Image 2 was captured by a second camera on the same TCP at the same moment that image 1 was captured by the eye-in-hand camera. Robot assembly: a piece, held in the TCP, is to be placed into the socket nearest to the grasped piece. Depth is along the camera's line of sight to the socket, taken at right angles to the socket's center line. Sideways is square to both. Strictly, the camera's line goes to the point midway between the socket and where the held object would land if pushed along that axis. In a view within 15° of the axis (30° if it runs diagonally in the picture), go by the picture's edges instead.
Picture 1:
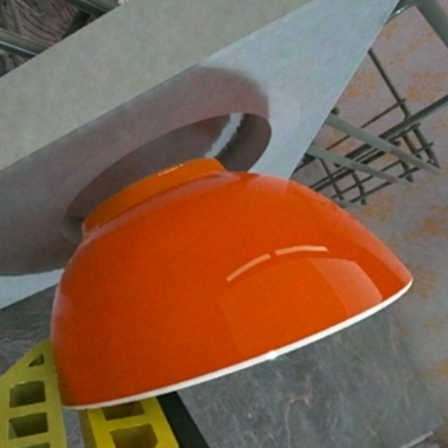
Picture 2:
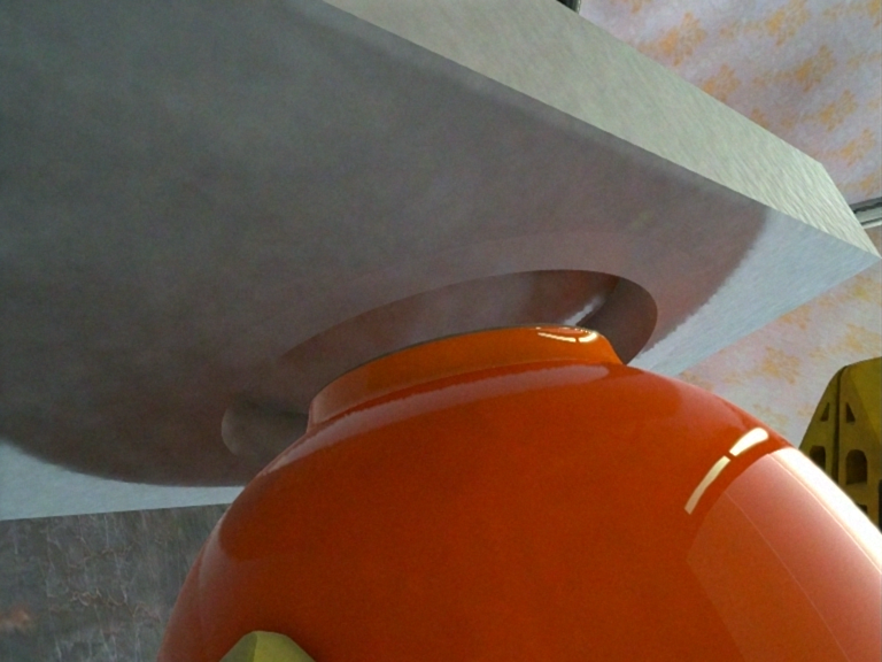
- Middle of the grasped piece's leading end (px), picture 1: [147, 198]
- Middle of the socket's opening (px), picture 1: [161, 193]
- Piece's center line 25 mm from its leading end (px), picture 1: [173, 259]
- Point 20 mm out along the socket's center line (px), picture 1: [182, 238]
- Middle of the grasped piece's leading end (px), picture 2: [460, 382]
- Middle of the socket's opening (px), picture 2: [447, 392]
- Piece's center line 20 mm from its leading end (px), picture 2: [484, 493]
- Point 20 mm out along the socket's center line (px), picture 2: [477, 491]
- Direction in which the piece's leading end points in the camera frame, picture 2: [-0.20, -0.92, 0.35]
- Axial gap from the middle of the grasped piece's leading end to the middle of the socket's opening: 3.0 mm
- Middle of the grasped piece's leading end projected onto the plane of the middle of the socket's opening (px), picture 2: [455, 367]
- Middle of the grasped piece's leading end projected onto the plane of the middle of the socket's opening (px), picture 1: [144, 191]

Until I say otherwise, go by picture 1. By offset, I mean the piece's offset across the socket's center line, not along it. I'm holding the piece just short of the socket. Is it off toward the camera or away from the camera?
It's off toward the camera.

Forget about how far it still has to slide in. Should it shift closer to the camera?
No

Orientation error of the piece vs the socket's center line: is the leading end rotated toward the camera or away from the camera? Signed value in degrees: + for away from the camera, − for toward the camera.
-7

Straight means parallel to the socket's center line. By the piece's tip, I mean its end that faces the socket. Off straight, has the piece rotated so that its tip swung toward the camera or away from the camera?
Toward the camera

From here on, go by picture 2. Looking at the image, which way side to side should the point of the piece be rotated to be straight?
Left
